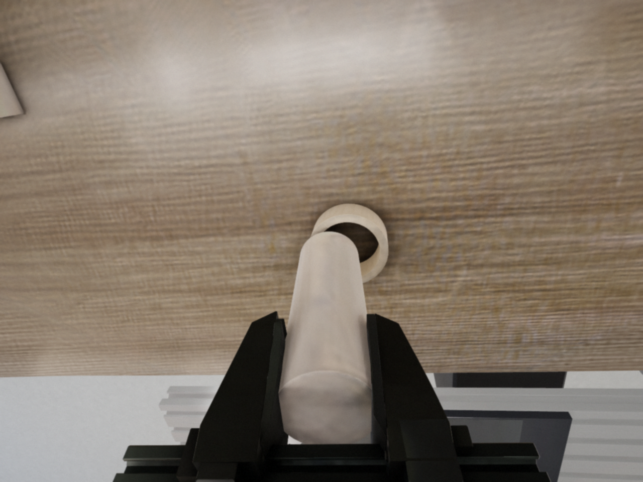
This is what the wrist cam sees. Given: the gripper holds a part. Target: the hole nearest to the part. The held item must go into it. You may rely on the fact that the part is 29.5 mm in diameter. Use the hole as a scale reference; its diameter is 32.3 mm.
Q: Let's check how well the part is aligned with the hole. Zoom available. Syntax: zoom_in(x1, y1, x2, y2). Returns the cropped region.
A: zoom_in(190, 200, 450, 460)
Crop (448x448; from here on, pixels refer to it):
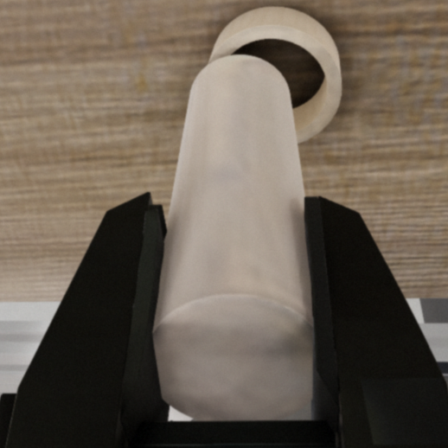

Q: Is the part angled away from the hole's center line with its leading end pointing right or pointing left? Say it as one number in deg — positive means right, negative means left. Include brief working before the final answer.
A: Leading end at (239, 100)
50 mm back along its center line: (238, 204)
If it were straight, that would be at (216, 207)
The difference has a component of 20.8 px right
At about 4.52 px/mm, that's 20.8 / 4.52 = 4.6 mm
Its tail end leans asin(4.6 / 50) = 5° that way, so its leading end points left
Answer: -5

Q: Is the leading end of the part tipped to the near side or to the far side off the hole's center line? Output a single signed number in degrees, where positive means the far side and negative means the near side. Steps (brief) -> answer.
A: Leading end at (239, 100)
50 mm back along its center line: (238, 204)
If it were straight, that would be at (216, 207)
The difference has a component of 6.5 px to the near side
At about 3.6 px/mm, that's 6.5 / 3.6 = 1.8 mm
Its tail end leans asin(1.8 / 50) = 2° that way, so its leading end points to the far side
Answer: 2

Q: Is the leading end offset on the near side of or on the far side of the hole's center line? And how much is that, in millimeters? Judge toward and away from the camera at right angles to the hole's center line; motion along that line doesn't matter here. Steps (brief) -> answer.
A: Leading end at (239, 100), hole at (272, 89)
Gap along the axis ≈ 5.1 mm
Pushed straight in, it lands at (241, 92)
Its miss has a component of 7.8 px to the far side
Scale that way ≈ 2.95 px/mm
Offset = 7.8 / 2.95 = 2.6 mm
Answer: 2.6 mm to the far side
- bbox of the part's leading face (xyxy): [189, 53, 290, 143]
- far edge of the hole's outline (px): (263, 135)
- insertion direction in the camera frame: [0.12, -0.44, 0.89]
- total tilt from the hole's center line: 6°
